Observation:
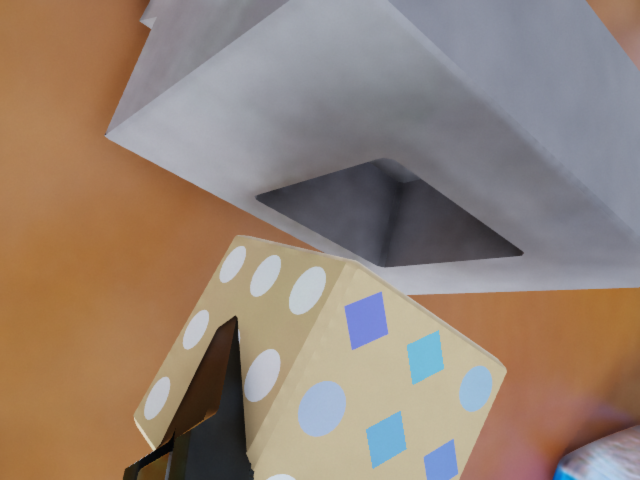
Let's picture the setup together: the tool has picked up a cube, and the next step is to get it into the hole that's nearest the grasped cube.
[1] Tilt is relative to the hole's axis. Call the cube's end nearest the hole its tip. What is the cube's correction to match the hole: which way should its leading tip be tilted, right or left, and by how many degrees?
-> Left, 13 degrees
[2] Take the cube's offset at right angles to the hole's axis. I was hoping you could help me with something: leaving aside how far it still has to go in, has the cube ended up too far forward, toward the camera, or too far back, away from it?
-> forward
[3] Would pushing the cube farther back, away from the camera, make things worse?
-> No
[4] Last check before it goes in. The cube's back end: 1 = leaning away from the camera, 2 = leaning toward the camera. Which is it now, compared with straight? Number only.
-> 1
